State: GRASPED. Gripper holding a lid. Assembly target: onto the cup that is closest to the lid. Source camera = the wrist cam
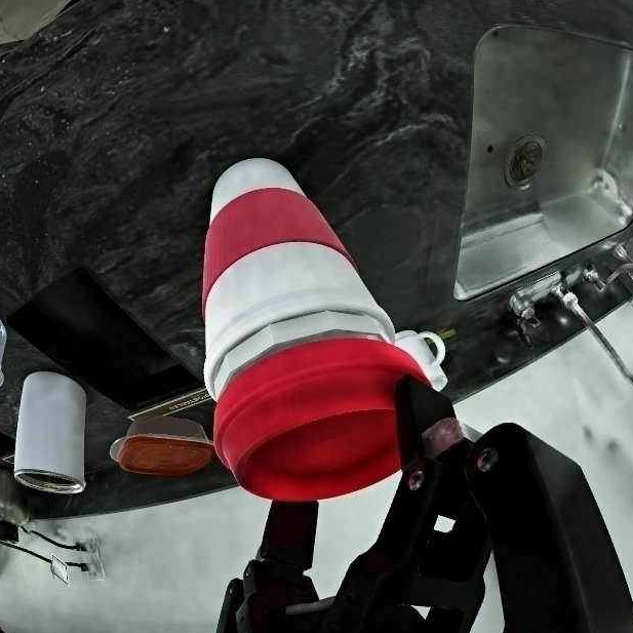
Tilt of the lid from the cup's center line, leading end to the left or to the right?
Right
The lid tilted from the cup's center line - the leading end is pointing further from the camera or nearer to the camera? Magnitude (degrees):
Further, 11°
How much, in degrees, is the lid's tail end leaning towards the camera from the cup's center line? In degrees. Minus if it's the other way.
11
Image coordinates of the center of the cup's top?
[310, 388]
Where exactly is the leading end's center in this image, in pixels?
[323, 417]
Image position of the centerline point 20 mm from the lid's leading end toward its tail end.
[335, 458]
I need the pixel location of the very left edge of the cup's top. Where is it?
[224, 414]
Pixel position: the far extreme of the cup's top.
[321, 419]
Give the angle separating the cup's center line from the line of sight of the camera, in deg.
64°
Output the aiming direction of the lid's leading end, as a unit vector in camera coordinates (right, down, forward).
[-0.28, -0.60, 0.74]
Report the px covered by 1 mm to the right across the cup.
2.3
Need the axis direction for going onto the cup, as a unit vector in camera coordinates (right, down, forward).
[-0.34, -0.73, 0.59]
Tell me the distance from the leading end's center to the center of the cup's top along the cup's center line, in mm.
14.5 mm
